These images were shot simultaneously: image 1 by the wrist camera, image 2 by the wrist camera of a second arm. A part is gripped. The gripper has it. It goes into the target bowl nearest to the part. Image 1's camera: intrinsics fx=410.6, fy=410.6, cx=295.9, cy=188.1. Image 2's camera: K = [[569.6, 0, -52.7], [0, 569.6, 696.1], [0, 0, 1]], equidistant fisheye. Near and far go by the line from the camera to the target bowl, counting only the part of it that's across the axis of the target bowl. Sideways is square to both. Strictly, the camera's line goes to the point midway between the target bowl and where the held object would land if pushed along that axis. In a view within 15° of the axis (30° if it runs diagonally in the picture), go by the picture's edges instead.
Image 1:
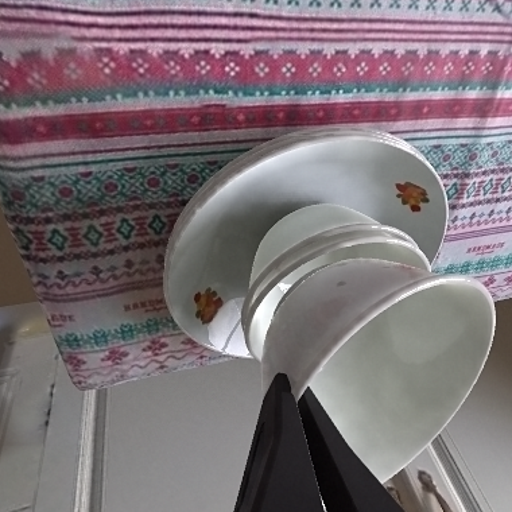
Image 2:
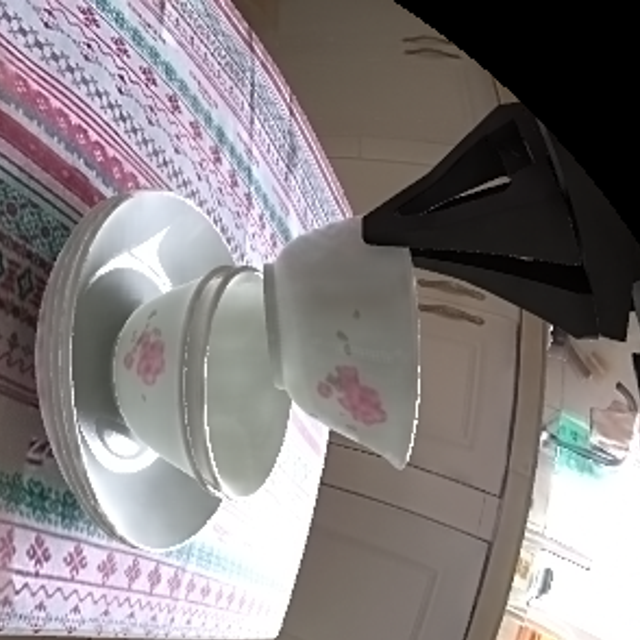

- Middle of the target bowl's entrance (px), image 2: (255,386)
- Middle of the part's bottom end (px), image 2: (272,325)
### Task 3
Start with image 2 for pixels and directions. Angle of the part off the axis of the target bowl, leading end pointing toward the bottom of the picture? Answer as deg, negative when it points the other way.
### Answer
4
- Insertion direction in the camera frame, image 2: [-0.63, -0.39, 0.68]
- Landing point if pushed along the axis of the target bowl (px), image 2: (247,323)
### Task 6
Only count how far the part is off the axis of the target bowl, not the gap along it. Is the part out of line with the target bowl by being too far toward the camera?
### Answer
Yes
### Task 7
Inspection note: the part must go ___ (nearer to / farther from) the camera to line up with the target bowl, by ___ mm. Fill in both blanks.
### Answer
Farther from, 10.1 mm
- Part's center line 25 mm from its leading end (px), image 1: (351,347)
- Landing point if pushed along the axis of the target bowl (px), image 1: (312,293)
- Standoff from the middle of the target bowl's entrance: 11.3 mm
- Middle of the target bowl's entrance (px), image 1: (343,313)
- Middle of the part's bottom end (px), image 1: (320,311)
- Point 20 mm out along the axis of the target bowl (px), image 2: (298,393)
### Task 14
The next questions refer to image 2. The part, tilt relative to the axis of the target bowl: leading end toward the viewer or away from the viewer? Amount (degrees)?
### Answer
15° toward
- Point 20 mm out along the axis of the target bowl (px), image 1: (358,345)
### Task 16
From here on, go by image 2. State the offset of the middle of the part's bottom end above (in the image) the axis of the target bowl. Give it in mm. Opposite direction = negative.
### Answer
27.9
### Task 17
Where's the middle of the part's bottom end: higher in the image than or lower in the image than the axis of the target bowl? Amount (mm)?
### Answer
27.9 mm higher
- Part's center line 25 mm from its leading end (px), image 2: (332,329)
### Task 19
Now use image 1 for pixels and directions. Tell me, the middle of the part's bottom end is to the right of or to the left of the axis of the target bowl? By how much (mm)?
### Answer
10.1 mm left
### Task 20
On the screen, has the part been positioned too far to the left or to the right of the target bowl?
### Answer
It has been positioned too far to the left.
